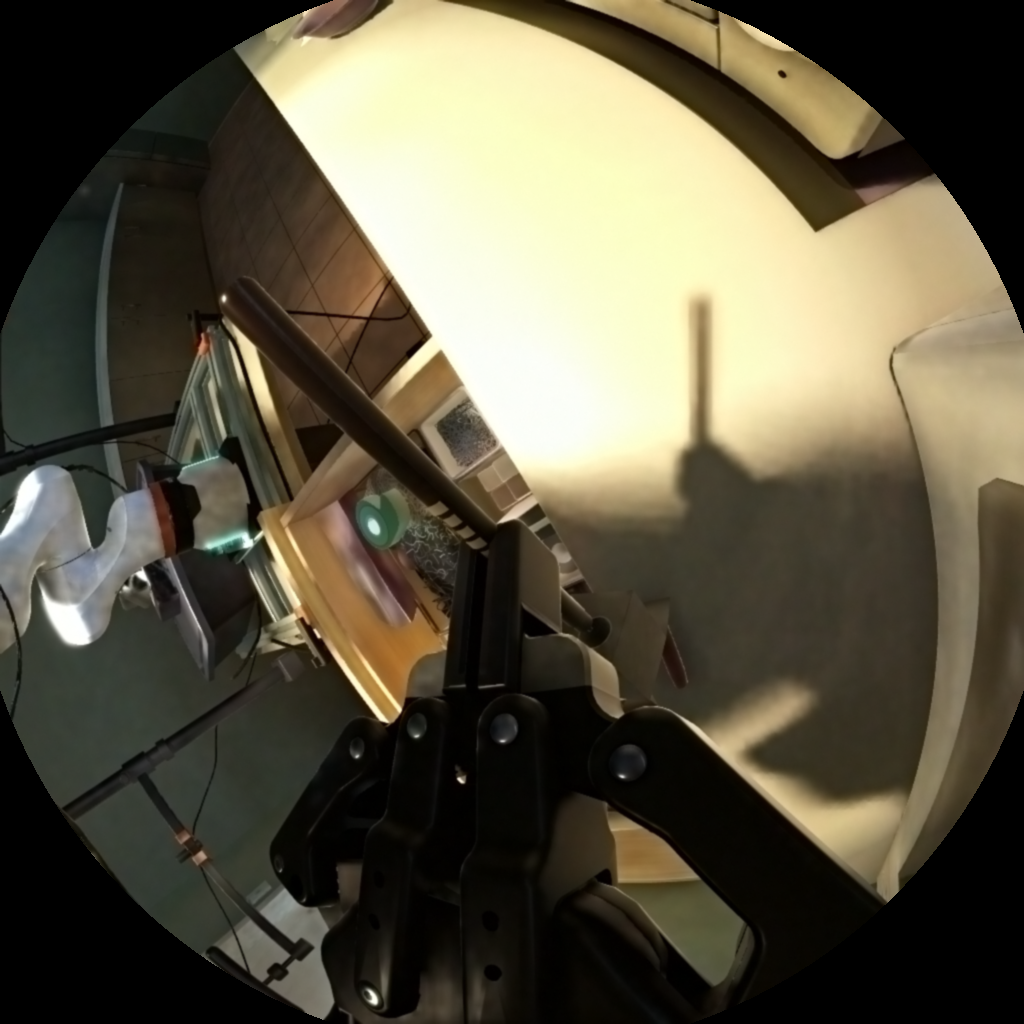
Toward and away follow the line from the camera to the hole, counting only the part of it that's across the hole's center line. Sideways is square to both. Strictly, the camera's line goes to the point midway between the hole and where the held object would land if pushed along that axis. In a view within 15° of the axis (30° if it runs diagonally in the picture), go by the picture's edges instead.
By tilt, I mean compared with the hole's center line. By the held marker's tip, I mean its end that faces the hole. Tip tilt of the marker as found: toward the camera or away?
As found, the tip is tilted 14° away from the camera.

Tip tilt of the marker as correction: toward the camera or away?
As correction, the tip should be tilted 14° toward the camera.
